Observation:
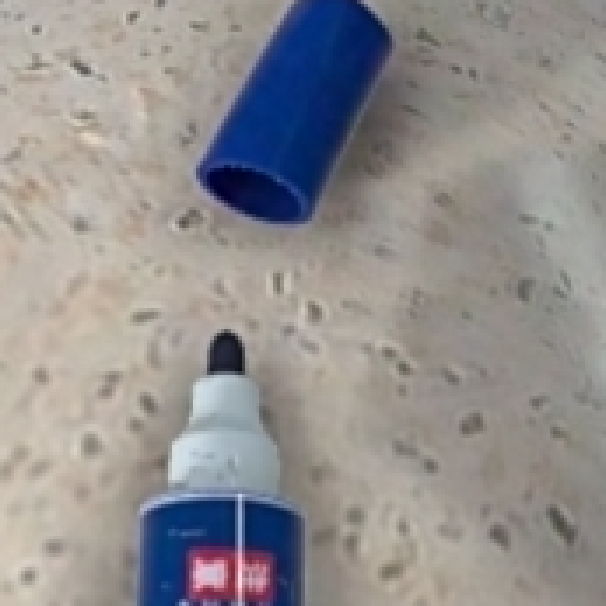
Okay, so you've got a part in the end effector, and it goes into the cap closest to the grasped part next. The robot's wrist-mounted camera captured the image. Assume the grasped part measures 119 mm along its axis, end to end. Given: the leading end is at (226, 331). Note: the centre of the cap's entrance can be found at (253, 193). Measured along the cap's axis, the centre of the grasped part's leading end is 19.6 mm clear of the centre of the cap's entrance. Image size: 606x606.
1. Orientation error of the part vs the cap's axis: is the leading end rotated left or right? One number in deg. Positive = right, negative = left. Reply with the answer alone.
-19
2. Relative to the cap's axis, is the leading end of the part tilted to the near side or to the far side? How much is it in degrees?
15° to the far side
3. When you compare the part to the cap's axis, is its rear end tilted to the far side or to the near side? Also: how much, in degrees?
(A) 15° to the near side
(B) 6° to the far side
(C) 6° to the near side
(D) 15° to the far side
A
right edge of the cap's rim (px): (300, 213)
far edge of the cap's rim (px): (245, 212)
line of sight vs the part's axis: 60°
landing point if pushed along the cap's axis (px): (286, 204)
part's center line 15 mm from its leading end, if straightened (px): (178, 440)
